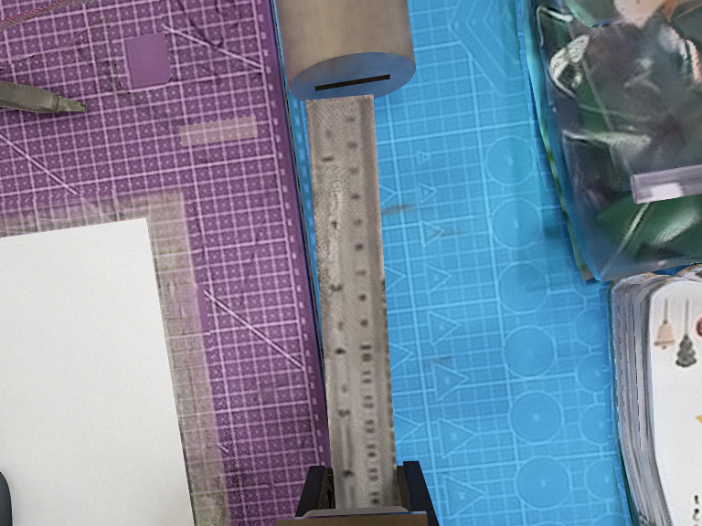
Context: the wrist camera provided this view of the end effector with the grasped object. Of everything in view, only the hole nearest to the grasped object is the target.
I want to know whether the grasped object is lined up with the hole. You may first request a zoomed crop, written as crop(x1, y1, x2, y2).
crop(210, 0, 510, 300)
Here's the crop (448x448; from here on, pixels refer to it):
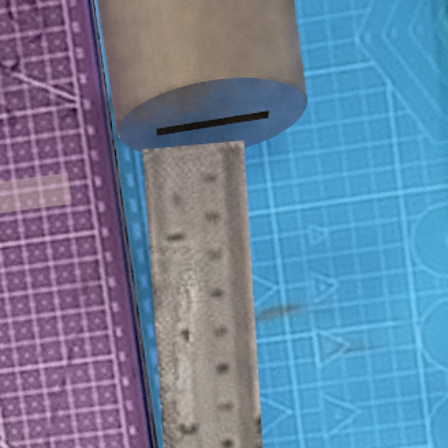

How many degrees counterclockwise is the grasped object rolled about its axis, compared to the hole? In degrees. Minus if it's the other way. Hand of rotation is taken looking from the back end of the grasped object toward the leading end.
1

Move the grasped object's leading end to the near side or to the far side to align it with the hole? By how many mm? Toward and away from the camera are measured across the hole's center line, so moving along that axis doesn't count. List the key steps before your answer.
Leading end at (193, 145), hole at (212, 123)
Gap along the axis ≈ 5.6 mm
Pushed straight in, it lands at (189, 124)
Its miss has a component of 2.8 px to the near side
Scale that way ≈ 1.5 px/mm
Offset = 2.8 / 1.5 = 1.9 mm
Answer: far side, 1.9 mm

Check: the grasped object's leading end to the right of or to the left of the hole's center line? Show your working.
Leading end at (193, 145), hole at (212, 123)
Gap along the axis ≈ 5.6 mm
Pushed straight in, it lands at (189, 124)
Its miss has a component of 22.0 px left
Scale that way ≈ 3.87 px/mm
Offset = 22.0 / 3.87 = 5.7 mm
Answer: left

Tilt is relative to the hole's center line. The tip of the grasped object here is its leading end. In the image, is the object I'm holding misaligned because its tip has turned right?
Yes

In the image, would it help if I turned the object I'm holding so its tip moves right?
No

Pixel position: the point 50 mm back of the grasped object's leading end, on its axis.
(205, 339)

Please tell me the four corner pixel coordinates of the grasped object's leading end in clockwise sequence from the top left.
(142, 149), (243, 140), (243, 142), (143, 151)

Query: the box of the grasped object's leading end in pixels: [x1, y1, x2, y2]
[142, 140, 243, 151]

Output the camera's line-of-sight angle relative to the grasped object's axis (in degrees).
71°
